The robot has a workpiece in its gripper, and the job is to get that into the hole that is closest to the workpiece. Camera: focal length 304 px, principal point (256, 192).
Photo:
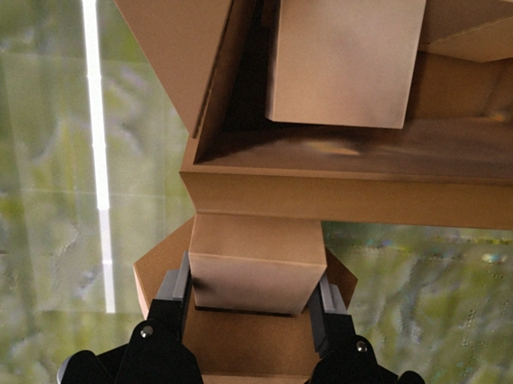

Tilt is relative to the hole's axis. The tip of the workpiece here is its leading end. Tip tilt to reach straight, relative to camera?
15° toward the camera.
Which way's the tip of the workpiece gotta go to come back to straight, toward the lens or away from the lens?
Toward
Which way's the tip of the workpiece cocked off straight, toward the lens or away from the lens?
Away
